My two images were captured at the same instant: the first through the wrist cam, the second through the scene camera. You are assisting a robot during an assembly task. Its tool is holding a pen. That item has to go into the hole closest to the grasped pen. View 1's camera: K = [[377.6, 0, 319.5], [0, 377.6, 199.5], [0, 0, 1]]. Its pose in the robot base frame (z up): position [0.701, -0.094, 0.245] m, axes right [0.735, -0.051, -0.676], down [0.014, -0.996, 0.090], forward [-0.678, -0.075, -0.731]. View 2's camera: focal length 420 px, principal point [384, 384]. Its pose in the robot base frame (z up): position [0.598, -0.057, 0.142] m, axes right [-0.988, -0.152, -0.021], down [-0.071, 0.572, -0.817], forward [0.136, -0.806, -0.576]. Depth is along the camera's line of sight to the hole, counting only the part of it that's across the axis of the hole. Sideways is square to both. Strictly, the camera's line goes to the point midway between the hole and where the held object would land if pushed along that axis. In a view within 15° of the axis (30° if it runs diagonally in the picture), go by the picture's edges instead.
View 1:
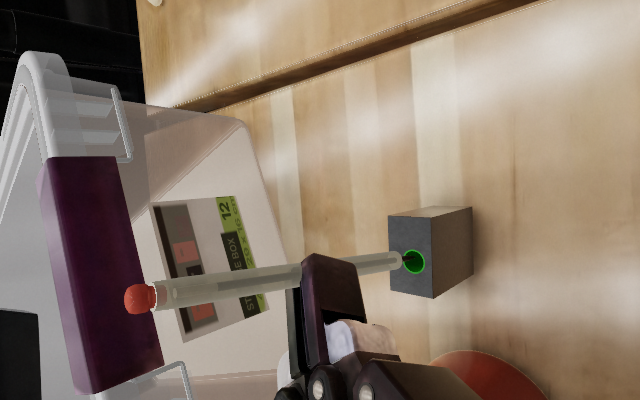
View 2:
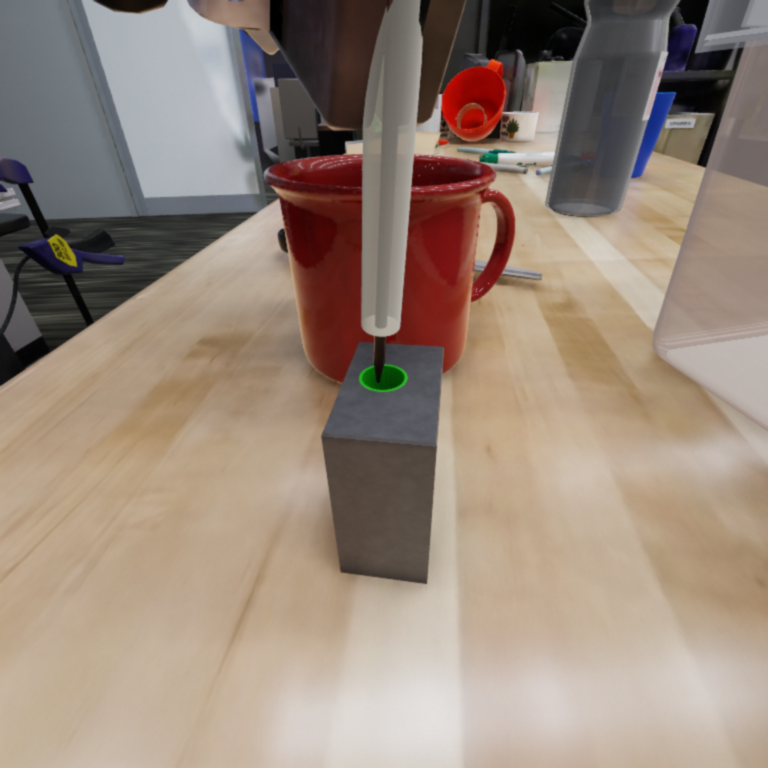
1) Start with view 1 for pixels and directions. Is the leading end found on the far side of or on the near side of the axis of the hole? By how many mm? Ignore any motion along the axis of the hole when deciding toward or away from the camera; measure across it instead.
1.8 mm to the near side
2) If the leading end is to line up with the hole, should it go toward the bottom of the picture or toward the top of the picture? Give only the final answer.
down
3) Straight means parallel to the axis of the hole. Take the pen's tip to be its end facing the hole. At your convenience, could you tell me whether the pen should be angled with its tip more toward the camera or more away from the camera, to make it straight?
Away
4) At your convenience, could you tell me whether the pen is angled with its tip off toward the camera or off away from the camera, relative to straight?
Toward
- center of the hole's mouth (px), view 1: [413, 261]
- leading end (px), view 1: [414, 257]
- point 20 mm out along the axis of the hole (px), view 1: [391, 271]
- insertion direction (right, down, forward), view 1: [0.68, -0.09, 0.73]
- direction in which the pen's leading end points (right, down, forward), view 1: [0.74, 0.02, 0.68]
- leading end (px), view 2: [378, 382]
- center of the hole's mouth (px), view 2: [383, 377]
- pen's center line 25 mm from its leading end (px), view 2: [382, 287]
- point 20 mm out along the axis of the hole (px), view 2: [381, 300]
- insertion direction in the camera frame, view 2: [0.02, 0.82, 0.58]
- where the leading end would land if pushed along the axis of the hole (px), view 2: [378, 382]
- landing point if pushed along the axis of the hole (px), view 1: [415, 257]
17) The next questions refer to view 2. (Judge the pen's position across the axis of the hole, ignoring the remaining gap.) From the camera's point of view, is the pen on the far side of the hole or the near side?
The near side
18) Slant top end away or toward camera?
away
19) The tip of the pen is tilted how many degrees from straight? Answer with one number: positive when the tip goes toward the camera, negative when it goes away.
-7°
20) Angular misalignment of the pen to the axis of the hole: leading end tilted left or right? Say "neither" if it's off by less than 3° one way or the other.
left
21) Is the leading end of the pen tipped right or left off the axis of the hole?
left
